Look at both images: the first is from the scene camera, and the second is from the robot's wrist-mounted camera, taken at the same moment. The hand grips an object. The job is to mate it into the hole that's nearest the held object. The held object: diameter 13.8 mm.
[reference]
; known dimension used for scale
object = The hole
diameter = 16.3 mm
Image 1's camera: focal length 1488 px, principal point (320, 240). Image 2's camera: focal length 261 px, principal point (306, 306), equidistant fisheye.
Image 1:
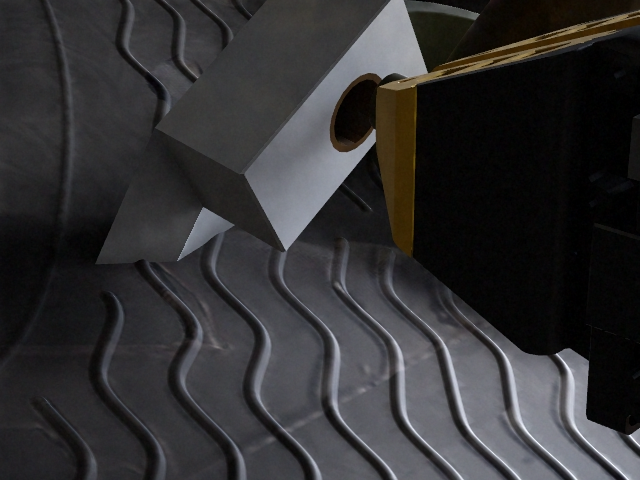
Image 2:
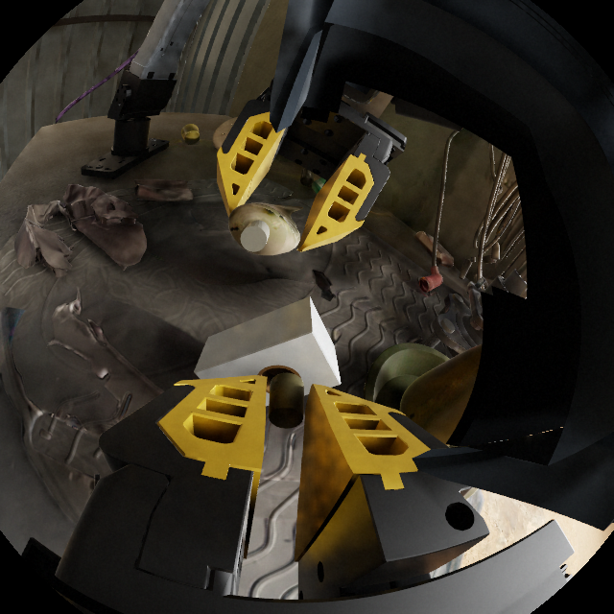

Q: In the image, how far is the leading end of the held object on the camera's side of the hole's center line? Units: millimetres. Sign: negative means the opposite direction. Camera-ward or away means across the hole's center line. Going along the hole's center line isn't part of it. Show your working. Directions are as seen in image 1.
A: Image 1: leading end at (387, 101), hole at (357, 113)
Image 2: leading end at (287, 385), hole at (279, 381)
Let g be the gap along the axis, d the offset away from image 1's camera, and s the offset downward in image 1
s ≈ -5.2 mm
In image 1 it looks 4.8 mm out along the axis: 0.85 g + 0.52 d = 4.8
In image 2 it looks 3.4 mm across the axis (right is positive): 0.82 d - 0.57 s = 3.4
Solving: g = 5.3 mm, d = 0.5 mm
Answer: -0.5
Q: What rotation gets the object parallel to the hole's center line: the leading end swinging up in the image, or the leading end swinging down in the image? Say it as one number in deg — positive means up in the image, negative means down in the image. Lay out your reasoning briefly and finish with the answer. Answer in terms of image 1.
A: Leading end at (387, 101)
10 mm back along its center line: (421, 115)
If it were straight, that would be at (421, 118)
The difference has a component of 3.4 px up in the image
At about 4.51 px/mm, that's 3.4 / 4.51 = 0.8 mm
Its back end leans asin(0.8 / 10) = 5° that way, so its leading end points down in the image
Answer: 5
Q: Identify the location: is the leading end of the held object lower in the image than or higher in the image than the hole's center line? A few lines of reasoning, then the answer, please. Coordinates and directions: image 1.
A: Leading end at (387, 101), hole at (357, 113)
Gap along the axis ≈ 5.4 mm
Pushed straight in, it lands at (368, 93)
Its miss has a component of 22.8 px up in the image
Scale that way ≈ 4.4 px/mm
Offset = 22.8 / 4.4 = 5.2 mm
Answer: higher
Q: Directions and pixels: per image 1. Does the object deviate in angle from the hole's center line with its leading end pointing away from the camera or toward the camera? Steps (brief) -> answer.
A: If it were straight, the object would be seen about 59° from end-on
It's seen about 56° from end-on
Its back end leans 59 - 56 = 3° toward the camera, so its leading end points away from the camera
Answer: away
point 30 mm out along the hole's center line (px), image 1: (462, 164)
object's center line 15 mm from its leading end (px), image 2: (286, 412)
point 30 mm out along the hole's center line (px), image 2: (275, 441)
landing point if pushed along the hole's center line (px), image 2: (287, 375)
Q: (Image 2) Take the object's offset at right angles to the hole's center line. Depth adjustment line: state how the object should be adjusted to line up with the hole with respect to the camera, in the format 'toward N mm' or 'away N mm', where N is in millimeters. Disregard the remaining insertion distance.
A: away 3.9 mm
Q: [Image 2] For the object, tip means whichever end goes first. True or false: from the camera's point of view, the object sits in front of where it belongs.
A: True
